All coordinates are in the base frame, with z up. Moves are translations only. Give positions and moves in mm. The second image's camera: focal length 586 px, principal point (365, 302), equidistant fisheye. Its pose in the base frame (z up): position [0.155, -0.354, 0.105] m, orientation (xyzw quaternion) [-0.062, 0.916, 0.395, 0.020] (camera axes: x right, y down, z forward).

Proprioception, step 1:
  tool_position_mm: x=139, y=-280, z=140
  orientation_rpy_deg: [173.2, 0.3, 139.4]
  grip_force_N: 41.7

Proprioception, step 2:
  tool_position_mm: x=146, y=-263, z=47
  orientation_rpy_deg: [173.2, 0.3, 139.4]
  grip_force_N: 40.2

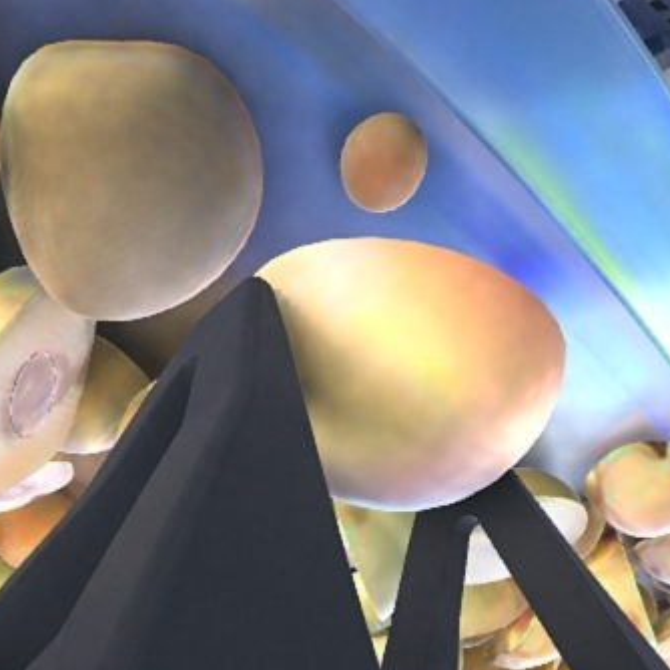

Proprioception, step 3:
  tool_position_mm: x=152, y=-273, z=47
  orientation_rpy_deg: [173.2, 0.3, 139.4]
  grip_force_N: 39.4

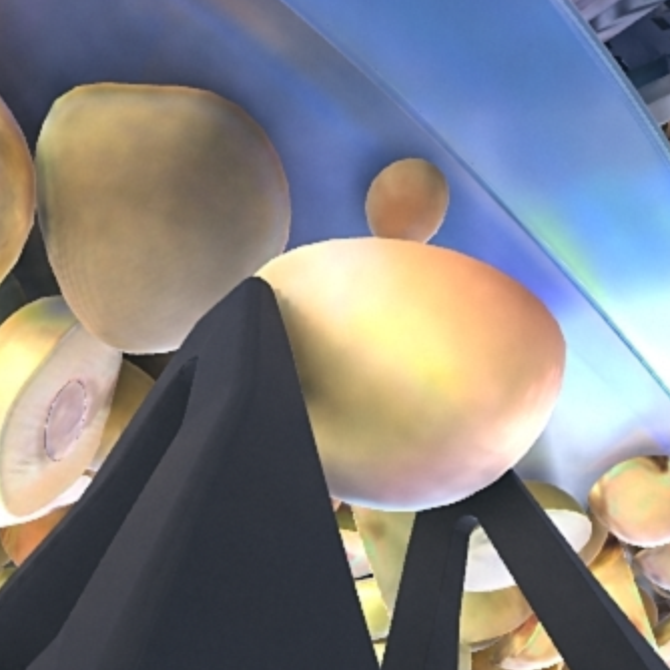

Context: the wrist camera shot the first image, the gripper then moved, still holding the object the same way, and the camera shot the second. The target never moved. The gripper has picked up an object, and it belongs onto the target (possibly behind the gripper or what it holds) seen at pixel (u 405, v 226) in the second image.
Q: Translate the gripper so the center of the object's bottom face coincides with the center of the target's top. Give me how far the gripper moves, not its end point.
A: x=0, y=0, z=-34
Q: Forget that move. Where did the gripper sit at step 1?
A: x=139, y=-280, z=140
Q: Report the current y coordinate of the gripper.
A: -273 mm
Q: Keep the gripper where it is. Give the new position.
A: x=152, y=-273, z=47
